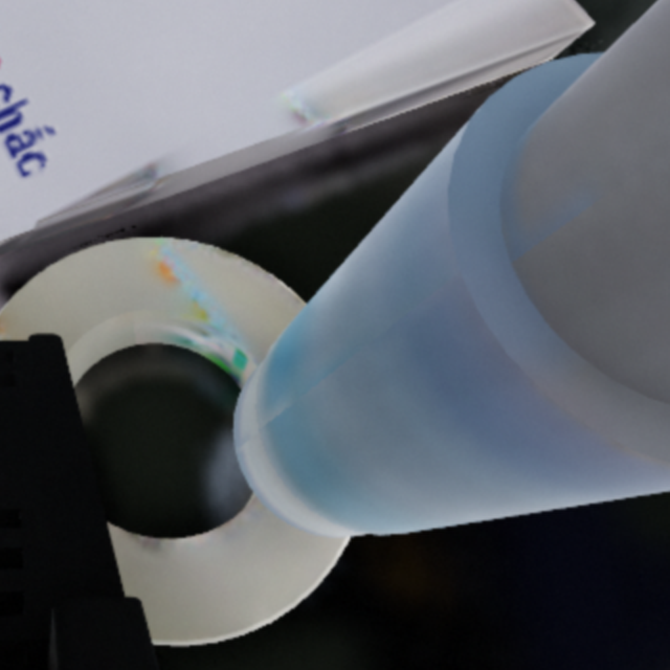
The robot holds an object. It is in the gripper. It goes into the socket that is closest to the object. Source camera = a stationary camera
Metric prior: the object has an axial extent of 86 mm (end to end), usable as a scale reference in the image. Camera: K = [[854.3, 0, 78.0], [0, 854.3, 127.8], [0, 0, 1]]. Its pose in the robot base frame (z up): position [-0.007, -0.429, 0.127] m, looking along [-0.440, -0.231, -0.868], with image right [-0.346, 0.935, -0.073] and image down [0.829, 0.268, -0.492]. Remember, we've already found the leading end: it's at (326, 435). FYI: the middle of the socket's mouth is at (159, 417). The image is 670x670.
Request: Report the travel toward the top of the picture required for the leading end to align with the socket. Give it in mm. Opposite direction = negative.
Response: 3
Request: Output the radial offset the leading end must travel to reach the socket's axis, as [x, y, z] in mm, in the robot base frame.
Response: [3.7, -18.5, 0.0]
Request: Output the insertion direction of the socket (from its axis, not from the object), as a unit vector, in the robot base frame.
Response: [0.00, 0.00, -1.00]
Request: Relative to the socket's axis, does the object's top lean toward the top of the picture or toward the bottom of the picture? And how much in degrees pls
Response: down, 2°
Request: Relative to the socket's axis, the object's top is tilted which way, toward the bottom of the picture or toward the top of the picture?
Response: down
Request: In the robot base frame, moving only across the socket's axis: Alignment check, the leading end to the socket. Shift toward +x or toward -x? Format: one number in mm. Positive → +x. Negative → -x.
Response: 4
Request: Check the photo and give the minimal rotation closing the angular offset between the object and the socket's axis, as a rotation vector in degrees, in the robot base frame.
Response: [5, 0, 0]
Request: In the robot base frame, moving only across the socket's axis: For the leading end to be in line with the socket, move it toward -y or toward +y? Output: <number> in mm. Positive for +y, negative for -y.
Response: -19
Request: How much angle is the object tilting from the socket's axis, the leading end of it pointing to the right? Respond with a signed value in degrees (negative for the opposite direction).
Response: -5
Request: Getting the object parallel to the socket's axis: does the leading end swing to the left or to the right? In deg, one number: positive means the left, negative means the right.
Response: -5
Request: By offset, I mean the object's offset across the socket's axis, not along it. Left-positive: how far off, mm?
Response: -19 mm
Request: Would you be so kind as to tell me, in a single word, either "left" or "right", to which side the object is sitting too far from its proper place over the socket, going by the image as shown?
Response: right
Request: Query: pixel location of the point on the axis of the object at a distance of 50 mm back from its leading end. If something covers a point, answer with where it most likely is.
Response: (541, 313)
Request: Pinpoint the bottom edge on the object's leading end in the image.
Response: (339, 539)
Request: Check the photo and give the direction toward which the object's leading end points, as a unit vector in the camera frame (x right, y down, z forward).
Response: [-0.01, 0.47, 0.88]
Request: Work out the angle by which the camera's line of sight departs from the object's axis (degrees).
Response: 18°
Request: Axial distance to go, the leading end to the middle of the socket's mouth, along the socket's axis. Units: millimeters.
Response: Unclear when looking along the axis: probably 0 to 6 mm. A look from the side would help.
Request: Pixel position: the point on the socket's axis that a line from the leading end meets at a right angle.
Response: (160, 410)
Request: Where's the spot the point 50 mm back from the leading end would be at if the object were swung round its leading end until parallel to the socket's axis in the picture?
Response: (468, 291)
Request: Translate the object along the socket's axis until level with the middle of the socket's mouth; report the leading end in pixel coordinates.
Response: (319, 441)
